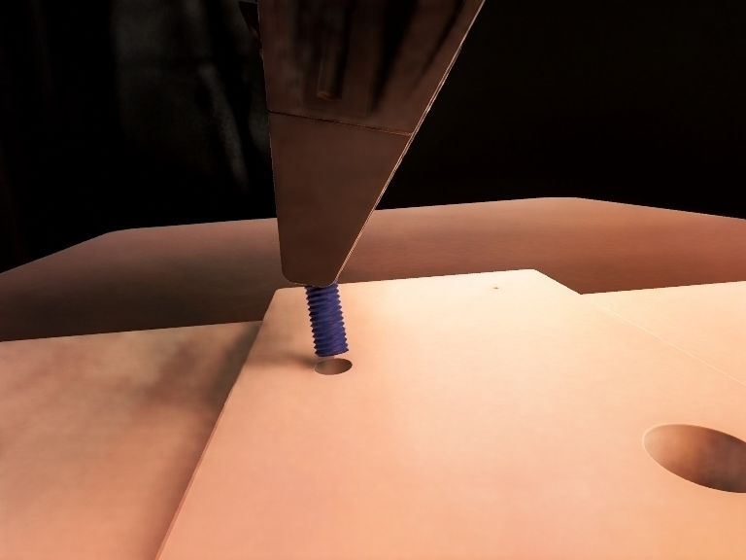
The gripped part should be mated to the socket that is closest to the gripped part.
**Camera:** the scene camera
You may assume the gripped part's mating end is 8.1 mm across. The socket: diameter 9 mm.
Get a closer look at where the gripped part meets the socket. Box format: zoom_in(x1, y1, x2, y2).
zoom_in(230, 270, 370, 410)
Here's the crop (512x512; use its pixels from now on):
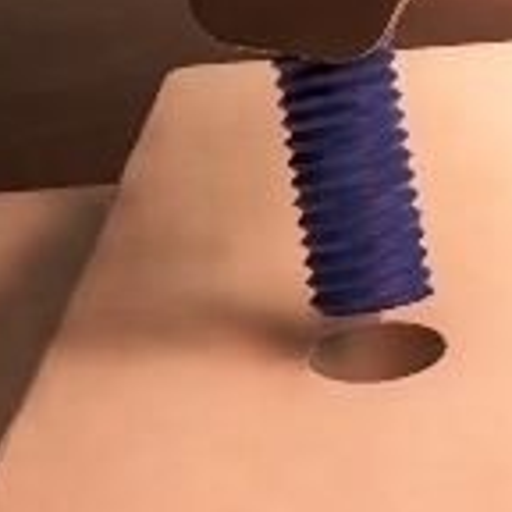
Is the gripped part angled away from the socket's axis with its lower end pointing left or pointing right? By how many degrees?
Right, 4.2°
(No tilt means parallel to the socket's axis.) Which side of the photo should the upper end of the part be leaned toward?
The right.
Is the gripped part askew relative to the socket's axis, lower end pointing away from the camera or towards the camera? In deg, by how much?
Towards, 13.2°
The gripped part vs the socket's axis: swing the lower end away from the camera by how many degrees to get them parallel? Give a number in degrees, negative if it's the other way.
+13.2
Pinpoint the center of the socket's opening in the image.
[376, 349]
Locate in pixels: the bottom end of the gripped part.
[373, 301]
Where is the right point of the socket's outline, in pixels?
[445, 342]
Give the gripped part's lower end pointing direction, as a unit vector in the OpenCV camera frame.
[0.16, 0.99, 0.04]
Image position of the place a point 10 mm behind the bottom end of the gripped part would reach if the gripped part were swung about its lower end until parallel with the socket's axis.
[360, 156]
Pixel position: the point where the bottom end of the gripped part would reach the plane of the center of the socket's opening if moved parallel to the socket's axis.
[377, 350]
